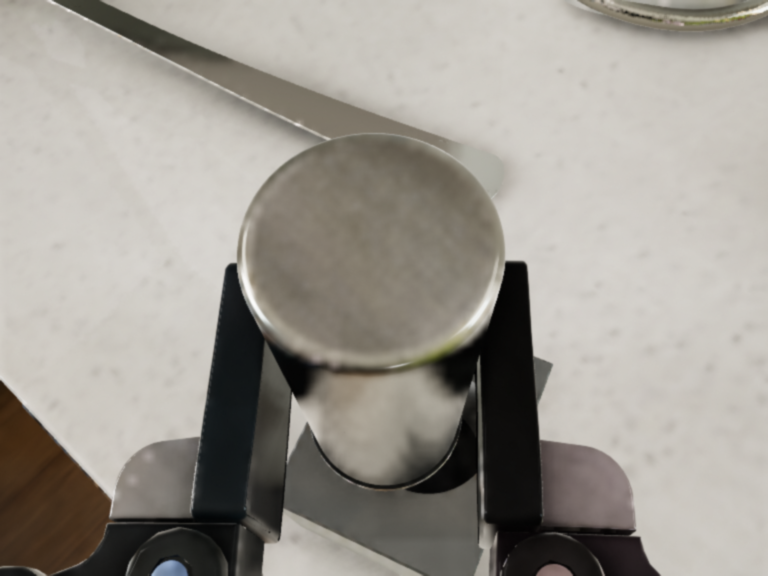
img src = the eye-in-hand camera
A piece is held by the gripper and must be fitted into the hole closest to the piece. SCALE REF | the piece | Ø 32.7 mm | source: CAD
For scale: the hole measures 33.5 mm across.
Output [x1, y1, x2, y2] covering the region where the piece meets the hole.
[120, 146, 550, 576]
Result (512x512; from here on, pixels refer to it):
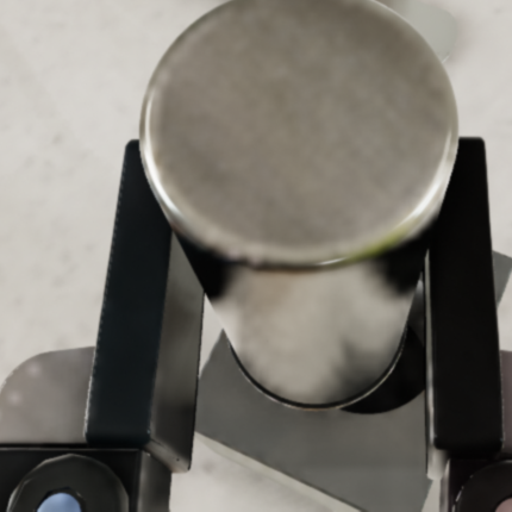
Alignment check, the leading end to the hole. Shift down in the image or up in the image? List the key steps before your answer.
Leading end at (316, 319), hole at (365, 333)
Gap along the axis ≈ 27.1 mm
Pushed straight in, it lands at (320, 351)
Its miss has a component of 18.1 px down in the image
Scale that way ≈ 4.68 px/mm
Offset = 18.1 / 4.68 = 3.9 mm
Answer: Up
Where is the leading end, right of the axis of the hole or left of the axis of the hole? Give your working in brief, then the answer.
Leading end at (316, 319), hole at (365, 333)
Gap along the axis ≈ 27.1 mm
Pushed straight in, it lands at (320, 351)
Its miss has a component of 45.2 px left
Scale that way ≈ 4.71 px/mm
Offset = 45.2 / 4.71 = 9.6 mm
Answer: Left
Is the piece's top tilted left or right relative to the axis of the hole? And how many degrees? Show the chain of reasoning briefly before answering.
Leading end at (316, 319)
50 mm back along its center line: (307, 225)
If it were straight, that would be at (303, 222)
The difference has a component of 4.6 px right
At about 7.7 px/mm, that's 4.6 / 7.7 = 0.6 mm
Its top leans asin(0.6 / 50) = 1° that way, so its leading end points left
Answer: 1° right
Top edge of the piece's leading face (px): (316, 234)
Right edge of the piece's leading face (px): (406, 318)
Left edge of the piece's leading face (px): (227, 320)
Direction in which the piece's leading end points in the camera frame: [0.02, 0.41, 0.91]
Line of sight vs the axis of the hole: 13°
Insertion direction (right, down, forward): [0.04, 0.41, 0.91]
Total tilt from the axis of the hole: 1°
